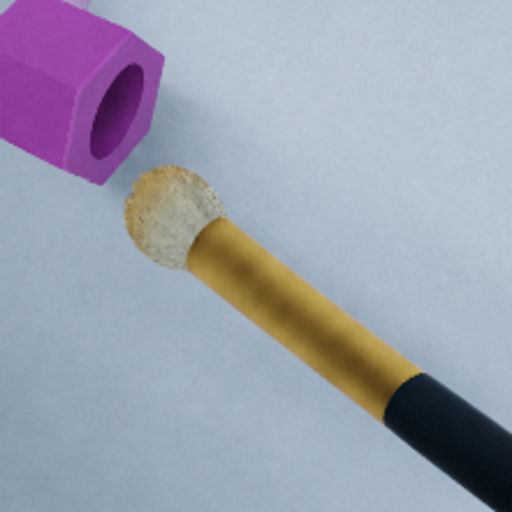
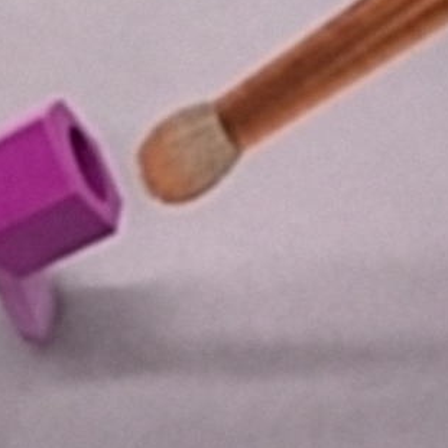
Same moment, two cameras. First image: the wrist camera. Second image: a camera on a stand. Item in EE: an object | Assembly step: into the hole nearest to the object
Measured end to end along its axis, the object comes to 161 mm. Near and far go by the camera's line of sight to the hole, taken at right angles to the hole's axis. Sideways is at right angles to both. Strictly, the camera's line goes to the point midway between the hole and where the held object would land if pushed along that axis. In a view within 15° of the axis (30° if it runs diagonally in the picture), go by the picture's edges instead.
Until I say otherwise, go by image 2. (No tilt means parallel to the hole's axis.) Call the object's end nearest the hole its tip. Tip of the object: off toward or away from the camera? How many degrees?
Away, 21°

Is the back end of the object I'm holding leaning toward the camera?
Yes.

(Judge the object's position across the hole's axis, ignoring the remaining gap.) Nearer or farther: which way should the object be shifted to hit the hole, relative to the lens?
Farther

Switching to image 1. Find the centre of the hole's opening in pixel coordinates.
(117, 111)

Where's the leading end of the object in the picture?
(141, 188)

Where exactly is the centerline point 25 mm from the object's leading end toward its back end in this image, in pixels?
(257, 281)

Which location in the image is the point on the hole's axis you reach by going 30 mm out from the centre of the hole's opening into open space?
(309, 198)

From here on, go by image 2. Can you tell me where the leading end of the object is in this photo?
(145, 180)

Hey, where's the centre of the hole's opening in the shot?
(88, 163)

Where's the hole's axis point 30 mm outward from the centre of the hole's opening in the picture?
(266, 70)

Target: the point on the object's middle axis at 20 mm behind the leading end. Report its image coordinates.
(260, 103)

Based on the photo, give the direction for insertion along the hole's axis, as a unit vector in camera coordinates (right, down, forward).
[-0.87, 0.44, 0.21]

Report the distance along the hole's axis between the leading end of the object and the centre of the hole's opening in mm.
8 mm

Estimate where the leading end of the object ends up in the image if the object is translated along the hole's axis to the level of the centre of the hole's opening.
(98, 203)

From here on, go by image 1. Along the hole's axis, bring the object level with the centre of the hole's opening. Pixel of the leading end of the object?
(93, 165)
